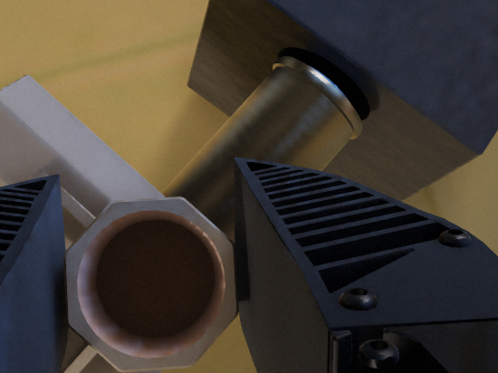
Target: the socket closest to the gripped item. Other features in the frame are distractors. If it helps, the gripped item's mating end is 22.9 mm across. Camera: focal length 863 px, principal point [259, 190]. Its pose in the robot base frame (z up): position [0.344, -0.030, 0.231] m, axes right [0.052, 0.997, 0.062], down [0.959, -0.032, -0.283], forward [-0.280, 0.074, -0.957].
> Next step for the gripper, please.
Tilt the gripped item's tail end 6° right and 8° to the near side, pivoting on its leading end. Shift the gripped item 1.1 mm left and 8.4 mm to the far side. Then slide it straight in.
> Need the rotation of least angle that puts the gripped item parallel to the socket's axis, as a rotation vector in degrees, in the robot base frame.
[-5, -6, 7]
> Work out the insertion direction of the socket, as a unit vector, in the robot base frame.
[-0.79, 0.61, 0.00]
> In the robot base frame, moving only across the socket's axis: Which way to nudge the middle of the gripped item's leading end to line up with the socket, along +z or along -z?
-z
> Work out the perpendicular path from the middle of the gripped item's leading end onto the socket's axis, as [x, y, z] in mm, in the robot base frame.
[-1.3, -1.7, -8.2]
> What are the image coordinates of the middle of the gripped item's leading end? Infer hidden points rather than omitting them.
[329, 84]
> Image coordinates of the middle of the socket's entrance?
[322, 85]
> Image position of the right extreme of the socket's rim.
[367, 117]
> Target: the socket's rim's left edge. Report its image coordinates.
[278, 53]
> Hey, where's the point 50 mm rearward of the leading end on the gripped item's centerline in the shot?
[165, 267]
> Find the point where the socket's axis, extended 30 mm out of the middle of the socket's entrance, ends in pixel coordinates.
[244, 193]
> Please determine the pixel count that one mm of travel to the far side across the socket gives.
1.9
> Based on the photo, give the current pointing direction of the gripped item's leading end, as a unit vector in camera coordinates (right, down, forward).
[0.66, -0.74, 0.12]
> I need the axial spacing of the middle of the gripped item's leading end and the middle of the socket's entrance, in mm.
2.7 mm
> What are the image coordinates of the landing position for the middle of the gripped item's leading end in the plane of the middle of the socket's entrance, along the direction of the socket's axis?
[336, 75]
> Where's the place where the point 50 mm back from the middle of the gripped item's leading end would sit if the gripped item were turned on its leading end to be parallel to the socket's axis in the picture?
[187, 281]
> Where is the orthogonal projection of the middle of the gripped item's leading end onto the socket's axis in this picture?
[316, 94]
